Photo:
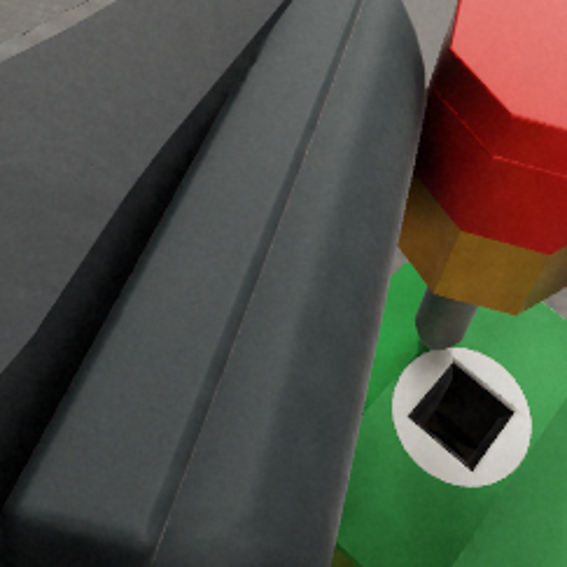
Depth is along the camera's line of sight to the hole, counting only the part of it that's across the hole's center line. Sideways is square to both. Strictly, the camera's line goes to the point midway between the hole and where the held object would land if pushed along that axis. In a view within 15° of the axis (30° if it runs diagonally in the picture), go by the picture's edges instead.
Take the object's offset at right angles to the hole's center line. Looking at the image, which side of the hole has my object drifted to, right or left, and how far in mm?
Left, 5.6 mm

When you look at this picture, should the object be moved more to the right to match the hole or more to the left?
right

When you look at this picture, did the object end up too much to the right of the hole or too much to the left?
left

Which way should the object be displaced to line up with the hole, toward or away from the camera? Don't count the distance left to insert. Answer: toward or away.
toward

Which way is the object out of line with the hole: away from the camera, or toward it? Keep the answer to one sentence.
It is out of line away from the camera.

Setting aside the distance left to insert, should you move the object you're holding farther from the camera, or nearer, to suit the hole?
Nearer
